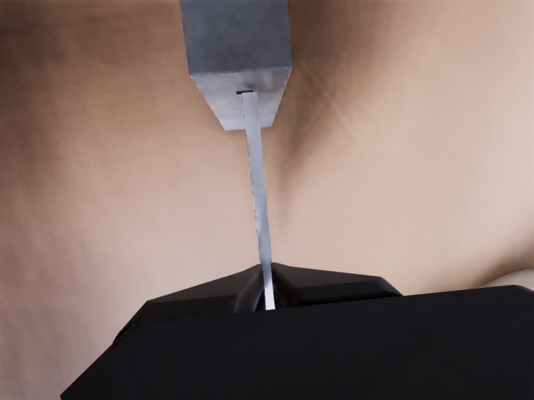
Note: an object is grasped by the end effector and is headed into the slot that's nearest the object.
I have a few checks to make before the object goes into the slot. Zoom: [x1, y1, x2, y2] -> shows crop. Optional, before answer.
[200, 70, 310, 180]
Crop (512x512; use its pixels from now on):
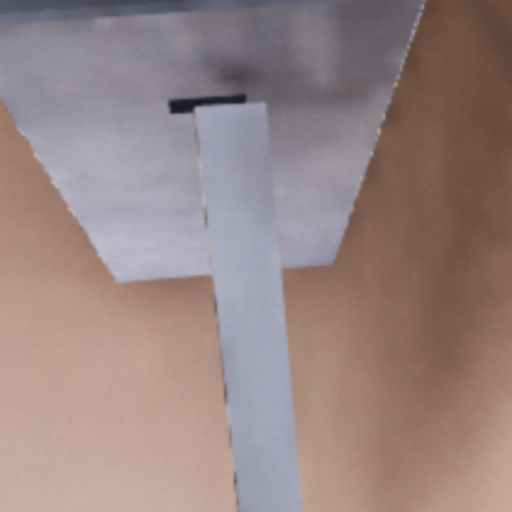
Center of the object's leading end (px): (229, 106)
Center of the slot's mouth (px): (207, 104)
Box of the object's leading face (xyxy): [193, 102, 266, 110]
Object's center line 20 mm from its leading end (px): (253, 348)
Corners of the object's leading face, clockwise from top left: (194, 106), (266, 102), (262, 106), (193, 110)
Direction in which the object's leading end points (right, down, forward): [-0.08, -0.94, -0.32]
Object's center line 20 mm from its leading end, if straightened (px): (253, 346)
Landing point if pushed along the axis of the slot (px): (225, 64)
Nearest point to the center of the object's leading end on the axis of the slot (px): (211, 142)
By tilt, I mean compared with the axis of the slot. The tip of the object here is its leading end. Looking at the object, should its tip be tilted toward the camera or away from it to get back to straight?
away
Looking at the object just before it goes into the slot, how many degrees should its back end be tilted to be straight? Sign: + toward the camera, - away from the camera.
+12°
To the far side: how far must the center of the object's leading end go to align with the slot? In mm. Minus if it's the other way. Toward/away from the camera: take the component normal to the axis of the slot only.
7.8
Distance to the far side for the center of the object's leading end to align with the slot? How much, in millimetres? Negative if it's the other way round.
7.8
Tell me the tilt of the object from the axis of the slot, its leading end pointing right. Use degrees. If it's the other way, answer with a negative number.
0
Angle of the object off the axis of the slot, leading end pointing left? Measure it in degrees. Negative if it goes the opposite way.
0
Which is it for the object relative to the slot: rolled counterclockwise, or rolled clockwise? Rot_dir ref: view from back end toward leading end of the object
Clockwise
